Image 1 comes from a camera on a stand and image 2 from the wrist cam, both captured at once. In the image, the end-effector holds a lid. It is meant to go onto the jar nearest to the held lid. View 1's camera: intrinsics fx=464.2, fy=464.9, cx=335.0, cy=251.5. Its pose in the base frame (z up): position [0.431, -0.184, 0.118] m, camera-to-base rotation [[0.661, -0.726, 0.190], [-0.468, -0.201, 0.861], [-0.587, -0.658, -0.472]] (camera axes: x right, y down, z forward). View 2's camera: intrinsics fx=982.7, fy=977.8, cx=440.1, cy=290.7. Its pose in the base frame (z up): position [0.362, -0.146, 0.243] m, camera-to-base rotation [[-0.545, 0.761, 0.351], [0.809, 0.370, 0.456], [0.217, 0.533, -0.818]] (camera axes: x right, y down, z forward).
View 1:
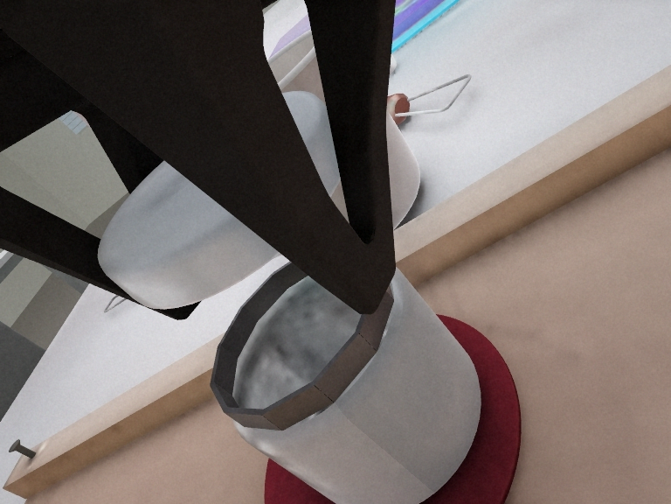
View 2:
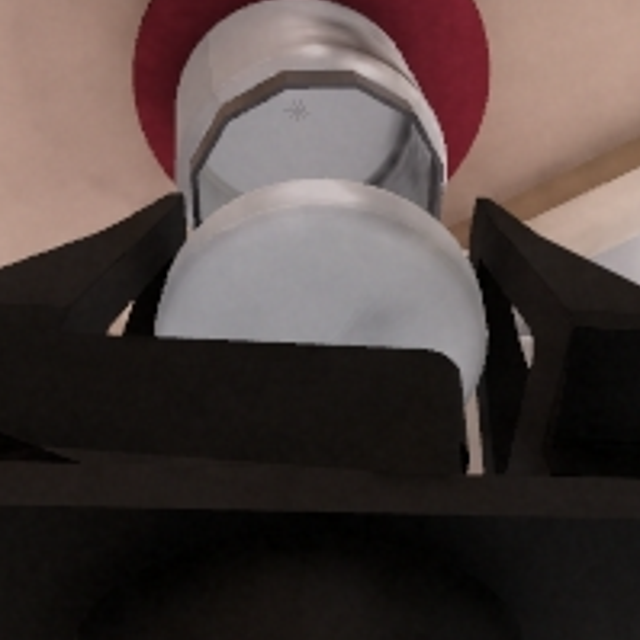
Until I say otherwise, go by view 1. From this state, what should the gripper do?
Tilt the lid's tail end 4.1 deg toward the bottom of the picture and 7.6 deg further from the camera, pivoting on its leading end. Shift the lid 10 mm toward the bottom of the picture and 4 mm nearer to the camera. Then push it straight on.
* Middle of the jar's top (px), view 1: [289, 317]
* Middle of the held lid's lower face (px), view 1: [234, 205]
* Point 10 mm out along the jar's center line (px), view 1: [263, 293]
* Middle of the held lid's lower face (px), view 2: [325, 322]
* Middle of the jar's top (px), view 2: [320, 201]
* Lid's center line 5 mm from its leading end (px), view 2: [324, 336]
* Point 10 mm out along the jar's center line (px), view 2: [326, 224]
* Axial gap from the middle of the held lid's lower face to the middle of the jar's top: 30 mm
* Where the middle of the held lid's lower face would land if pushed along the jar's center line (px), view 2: [308, 245]
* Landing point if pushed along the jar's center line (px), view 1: [311, 284]
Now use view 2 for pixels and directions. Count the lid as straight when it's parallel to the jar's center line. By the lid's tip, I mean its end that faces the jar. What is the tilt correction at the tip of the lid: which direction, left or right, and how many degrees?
Left, 8.2°
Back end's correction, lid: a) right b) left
a
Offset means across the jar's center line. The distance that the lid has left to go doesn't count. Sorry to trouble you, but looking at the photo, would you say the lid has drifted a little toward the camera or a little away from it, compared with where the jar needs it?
away
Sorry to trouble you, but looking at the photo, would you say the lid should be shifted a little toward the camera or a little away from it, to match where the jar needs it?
toward
